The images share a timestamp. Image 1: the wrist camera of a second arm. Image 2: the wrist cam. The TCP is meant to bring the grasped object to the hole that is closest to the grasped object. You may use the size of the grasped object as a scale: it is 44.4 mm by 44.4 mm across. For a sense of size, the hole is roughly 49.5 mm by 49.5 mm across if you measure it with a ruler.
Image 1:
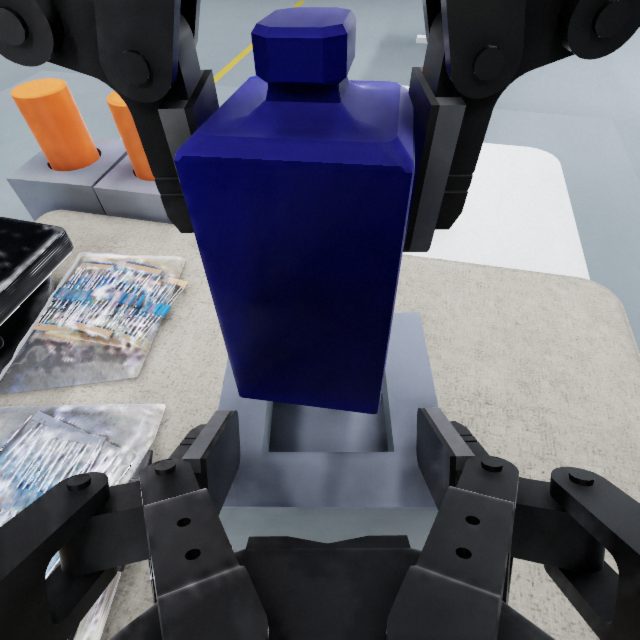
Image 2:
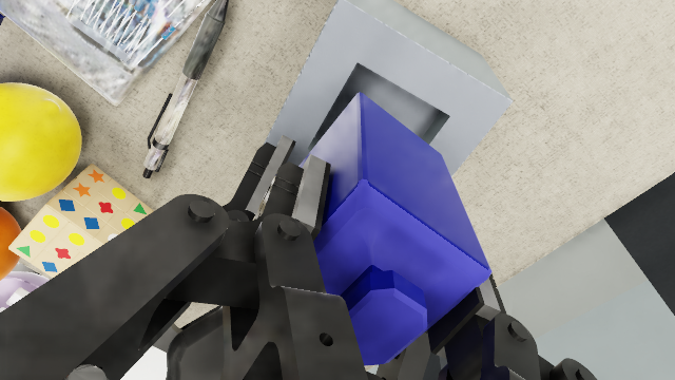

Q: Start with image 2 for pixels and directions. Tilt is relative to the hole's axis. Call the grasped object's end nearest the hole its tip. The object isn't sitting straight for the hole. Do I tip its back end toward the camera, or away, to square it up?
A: Away

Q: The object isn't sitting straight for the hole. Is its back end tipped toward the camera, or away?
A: Toward

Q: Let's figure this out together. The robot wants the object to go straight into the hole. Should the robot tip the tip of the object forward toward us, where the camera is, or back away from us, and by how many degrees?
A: Forward toward us, 4 degrees.

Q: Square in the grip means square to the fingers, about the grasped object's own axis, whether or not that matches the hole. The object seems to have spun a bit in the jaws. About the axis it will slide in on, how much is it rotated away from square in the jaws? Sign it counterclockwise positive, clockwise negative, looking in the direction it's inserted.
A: -10°

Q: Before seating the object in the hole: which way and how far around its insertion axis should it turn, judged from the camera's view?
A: counterclockwise 9°

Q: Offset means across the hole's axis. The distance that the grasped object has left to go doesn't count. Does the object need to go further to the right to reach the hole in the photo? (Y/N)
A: Y

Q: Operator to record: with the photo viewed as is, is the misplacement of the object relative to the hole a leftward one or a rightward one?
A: Leftward

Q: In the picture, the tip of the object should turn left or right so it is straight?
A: right

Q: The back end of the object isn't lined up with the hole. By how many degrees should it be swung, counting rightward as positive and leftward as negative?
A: -2°
